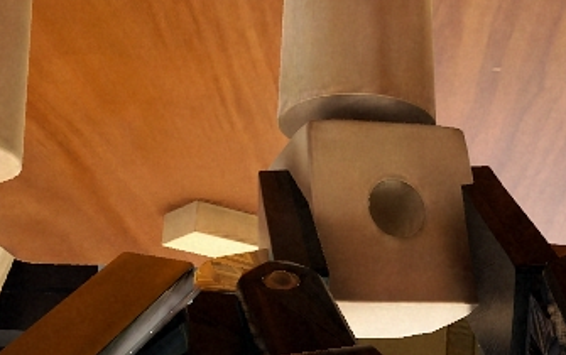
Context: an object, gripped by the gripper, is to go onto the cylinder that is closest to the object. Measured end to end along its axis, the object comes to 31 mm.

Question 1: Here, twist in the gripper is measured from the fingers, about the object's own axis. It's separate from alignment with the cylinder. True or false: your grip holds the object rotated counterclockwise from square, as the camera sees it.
False

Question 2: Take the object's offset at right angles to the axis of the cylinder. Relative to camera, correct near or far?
Near

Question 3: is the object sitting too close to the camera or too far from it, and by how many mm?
too far from the camera, 3.0 mm

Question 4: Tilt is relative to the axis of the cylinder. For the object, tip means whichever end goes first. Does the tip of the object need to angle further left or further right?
Further right

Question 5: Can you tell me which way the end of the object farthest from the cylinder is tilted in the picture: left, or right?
Right
